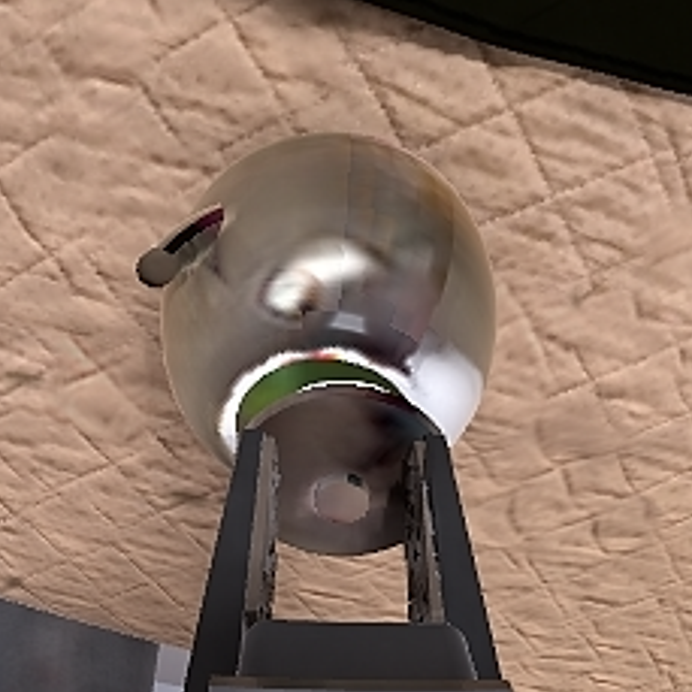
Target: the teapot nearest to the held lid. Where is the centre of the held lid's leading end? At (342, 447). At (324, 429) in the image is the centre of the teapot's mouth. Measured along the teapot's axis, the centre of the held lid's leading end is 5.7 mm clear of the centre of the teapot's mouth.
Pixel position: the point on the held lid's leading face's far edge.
(341, 507)
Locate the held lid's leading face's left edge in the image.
(260, 445)
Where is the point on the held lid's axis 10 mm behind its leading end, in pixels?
(342, 478)
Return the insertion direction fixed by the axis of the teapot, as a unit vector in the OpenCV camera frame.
[-0.06, -0.62, 0.78]
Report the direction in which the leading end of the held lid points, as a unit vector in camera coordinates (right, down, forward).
[-0.06, -0.57, 0.82]
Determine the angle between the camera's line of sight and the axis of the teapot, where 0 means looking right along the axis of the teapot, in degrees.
42.3°
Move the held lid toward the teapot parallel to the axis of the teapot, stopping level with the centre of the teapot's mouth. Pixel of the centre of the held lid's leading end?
(343, 429)
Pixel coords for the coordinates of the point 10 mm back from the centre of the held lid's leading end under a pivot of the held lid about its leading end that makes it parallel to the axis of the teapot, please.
(342, 480)
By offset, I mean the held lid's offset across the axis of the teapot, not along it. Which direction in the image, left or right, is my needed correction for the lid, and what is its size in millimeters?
Left, 4 mm
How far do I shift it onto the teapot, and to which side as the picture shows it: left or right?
4 mm to the left
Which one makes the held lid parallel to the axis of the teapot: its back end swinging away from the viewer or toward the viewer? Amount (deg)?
away, 3.9°
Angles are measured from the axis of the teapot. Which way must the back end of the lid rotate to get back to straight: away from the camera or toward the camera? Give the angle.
Away from the camera, 3.9°
